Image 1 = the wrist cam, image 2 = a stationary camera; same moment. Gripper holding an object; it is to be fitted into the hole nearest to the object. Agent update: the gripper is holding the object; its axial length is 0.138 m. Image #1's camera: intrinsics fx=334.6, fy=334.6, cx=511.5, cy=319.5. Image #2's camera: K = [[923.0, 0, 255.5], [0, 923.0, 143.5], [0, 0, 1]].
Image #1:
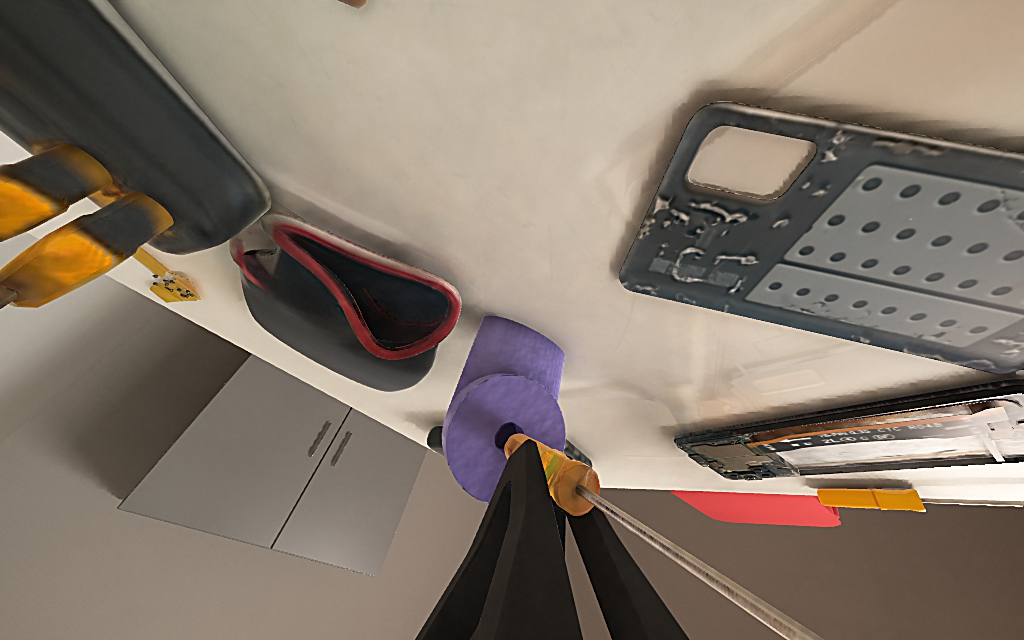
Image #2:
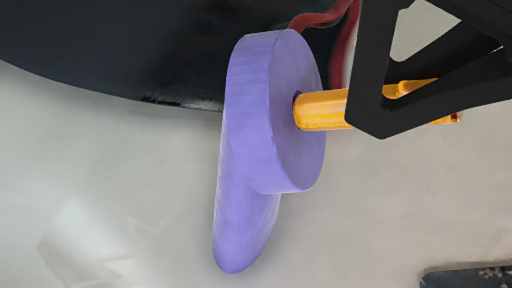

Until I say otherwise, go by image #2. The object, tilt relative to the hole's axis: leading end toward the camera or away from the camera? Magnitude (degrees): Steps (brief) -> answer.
If it were straight, the object would be seen about 70° from end-on
It's seen about 70° from end-on
Its rear end leans 70 - 70 = 0°
=> 0 degrees

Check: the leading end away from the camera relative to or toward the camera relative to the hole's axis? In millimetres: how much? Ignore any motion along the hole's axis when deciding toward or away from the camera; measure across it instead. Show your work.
Image #2: leading end at (297, 112), hole at (299, 110)
Image #1: leading end at (516, 447), hole at (509, 438)
Let g be the gap along the axis, d the offset away from image #2's camera, and s the offset downward in image #2
s ≈ 0.8 mm
In image #2 it looks -0.9 mm out along the axis: 0.94 g + 0.35 d = -0.9
In image #1 it looks 4.4 mm out along the axis: 0.37 g - 0.81 d + 0.45 s = 4.4
Solving: g = 0.8 mm, d = -4.6 mm
=> Toward, 4.6 mm
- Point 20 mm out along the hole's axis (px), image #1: (526, 449)
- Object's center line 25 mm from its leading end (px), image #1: (539, 462)
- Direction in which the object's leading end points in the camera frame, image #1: [-0.32, 0.13, 0.94]
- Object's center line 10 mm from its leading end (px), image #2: (325, 110)
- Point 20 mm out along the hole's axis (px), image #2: (356, 104)
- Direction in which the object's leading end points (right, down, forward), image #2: [-0.92, 0.07, 0.38]
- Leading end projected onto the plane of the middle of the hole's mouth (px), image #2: (295, 113)
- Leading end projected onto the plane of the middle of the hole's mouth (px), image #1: (515, 446)
